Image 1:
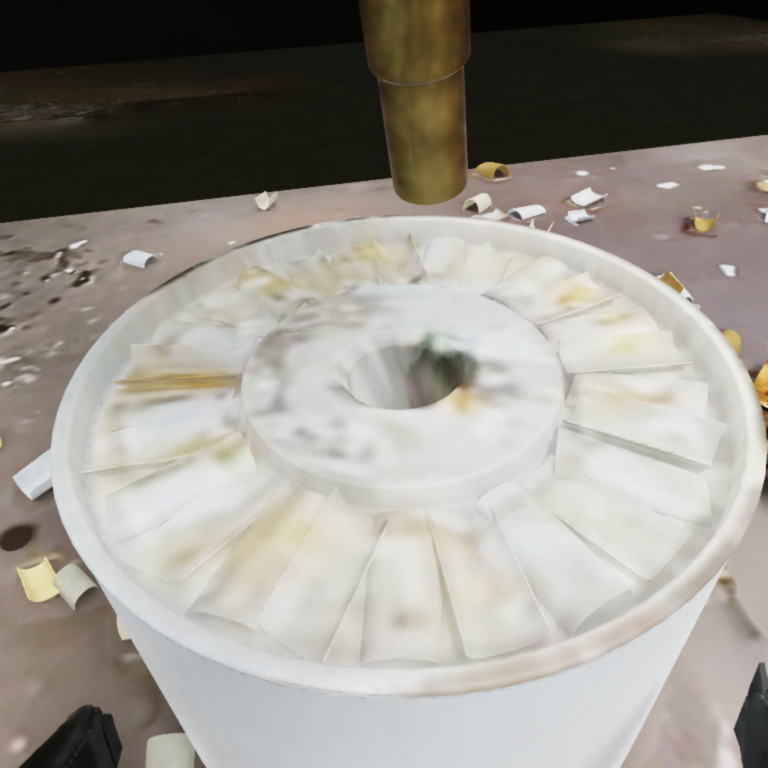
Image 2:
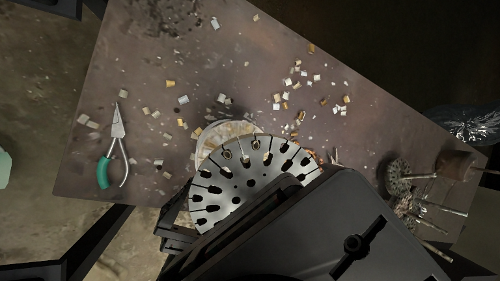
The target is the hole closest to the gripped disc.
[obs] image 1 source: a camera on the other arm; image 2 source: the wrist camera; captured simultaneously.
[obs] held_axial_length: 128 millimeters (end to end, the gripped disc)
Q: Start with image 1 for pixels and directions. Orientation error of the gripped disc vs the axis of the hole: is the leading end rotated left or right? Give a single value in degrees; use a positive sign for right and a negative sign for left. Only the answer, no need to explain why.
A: 5
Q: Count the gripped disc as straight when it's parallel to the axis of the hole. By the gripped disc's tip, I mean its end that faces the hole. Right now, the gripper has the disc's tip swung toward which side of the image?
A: Right
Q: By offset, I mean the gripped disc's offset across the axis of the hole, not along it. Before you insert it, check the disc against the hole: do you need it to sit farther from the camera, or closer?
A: Closer
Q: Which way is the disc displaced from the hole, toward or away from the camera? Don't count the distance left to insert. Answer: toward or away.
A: away
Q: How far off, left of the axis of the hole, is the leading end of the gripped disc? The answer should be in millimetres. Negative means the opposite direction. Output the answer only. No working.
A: -6.1
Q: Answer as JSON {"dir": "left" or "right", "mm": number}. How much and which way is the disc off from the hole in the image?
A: {"dir": "right", "mm": 6.1}
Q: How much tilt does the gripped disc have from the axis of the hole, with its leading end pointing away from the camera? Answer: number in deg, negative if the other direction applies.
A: 12
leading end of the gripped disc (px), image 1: (430, 182)
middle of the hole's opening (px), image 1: (400, 366)
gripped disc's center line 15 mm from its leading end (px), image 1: (423, 101)
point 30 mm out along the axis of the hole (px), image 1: (395, 229)
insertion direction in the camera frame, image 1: [0.04, 0.77, 0.64]
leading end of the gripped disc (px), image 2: (248, 161)
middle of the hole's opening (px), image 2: (236, 158)
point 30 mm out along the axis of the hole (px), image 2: (241, 163)
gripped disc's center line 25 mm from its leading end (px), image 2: (250, 169)
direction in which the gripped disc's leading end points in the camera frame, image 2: [-0.13, -0.27, 0.95]
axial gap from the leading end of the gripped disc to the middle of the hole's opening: 34.9 mm
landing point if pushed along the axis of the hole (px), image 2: (241, 156)
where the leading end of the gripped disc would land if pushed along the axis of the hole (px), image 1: (429, 342)
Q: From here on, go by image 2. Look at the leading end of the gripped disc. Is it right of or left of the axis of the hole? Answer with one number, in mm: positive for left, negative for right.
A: -9.3
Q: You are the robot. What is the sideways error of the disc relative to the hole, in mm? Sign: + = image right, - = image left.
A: +9.3 mm
